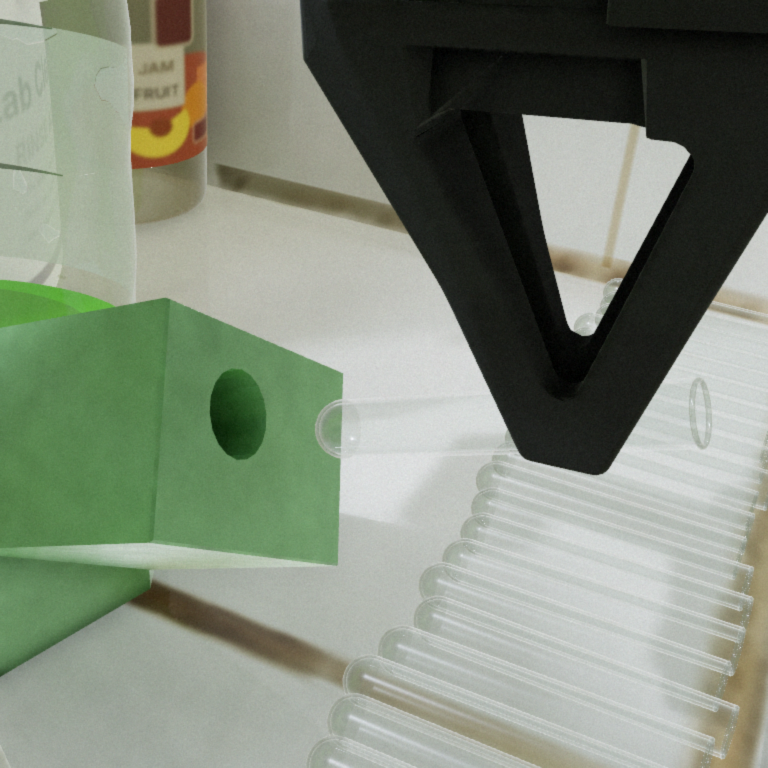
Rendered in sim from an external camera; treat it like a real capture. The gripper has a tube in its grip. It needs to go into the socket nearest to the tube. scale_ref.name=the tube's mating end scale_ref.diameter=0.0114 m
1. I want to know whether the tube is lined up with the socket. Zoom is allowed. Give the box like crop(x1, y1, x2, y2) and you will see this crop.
crop(40, 200, 510, 670)
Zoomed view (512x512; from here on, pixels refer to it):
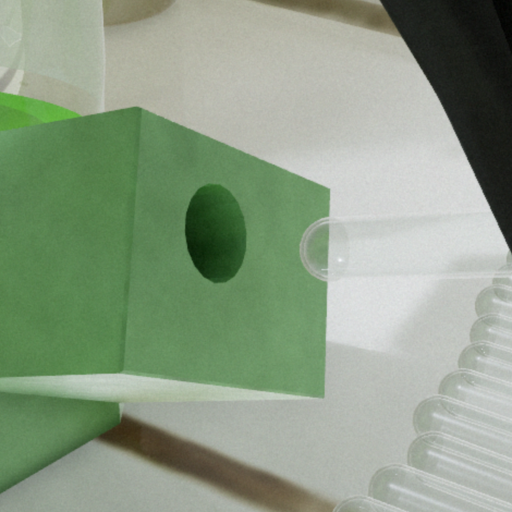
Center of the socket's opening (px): [216, 233]
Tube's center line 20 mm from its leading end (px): [404, 246]
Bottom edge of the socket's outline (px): [221, 283]
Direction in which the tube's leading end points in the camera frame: [-0.86, 0.06, 0.51]
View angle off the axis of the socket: 53°

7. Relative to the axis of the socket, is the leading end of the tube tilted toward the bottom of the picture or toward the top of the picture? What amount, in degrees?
2° up

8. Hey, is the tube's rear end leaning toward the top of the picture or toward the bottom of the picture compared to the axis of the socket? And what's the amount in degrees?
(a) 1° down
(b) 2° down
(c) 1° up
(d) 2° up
b

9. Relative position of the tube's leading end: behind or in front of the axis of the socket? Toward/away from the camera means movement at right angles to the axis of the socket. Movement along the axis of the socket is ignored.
Behind

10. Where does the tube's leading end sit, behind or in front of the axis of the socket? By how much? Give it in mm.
11.1 mm behind

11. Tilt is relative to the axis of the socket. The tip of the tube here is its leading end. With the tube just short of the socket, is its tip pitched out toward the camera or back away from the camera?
Back away from the camera

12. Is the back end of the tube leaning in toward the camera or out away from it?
toward
